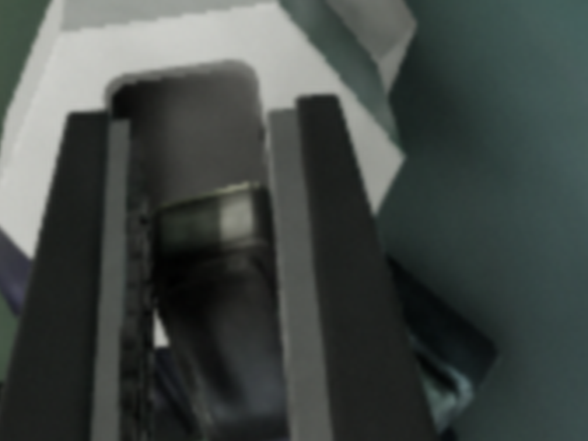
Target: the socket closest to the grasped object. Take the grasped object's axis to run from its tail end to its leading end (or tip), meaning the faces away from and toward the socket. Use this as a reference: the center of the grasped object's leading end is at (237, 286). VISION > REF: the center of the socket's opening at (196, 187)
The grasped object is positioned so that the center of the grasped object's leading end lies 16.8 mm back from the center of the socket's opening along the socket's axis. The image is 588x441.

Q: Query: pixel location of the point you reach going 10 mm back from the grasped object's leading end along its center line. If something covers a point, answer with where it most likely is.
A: (240, 343)

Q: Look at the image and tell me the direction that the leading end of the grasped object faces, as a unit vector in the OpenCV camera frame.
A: [-0.06, -0.52, 0.85]

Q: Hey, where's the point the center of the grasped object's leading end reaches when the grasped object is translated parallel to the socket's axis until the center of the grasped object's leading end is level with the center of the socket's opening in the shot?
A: (231, 215)

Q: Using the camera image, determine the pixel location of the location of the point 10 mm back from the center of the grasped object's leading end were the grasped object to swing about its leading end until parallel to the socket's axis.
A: (241, 334)

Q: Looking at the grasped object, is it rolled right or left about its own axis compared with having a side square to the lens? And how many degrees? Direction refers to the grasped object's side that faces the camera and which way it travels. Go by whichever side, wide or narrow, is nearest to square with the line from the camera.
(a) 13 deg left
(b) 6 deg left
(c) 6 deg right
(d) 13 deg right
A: a

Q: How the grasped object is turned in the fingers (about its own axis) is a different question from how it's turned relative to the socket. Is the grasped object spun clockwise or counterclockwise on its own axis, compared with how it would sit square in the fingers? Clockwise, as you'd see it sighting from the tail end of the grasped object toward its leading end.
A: Counterclockwise

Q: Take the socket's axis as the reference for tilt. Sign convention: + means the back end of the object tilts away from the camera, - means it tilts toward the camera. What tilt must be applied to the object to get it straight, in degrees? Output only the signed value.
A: -7

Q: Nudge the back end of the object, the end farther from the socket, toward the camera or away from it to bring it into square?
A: Toward the camera

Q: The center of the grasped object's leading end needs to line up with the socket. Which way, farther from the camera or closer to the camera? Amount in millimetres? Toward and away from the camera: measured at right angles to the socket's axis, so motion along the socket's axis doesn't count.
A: 4 mm closer

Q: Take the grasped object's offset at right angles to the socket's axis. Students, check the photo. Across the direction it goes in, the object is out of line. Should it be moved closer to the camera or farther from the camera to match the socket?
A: Closer

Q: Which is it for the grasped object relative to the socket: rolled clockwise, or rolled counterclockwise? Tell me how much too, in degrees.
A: 8 deg counterclockwise
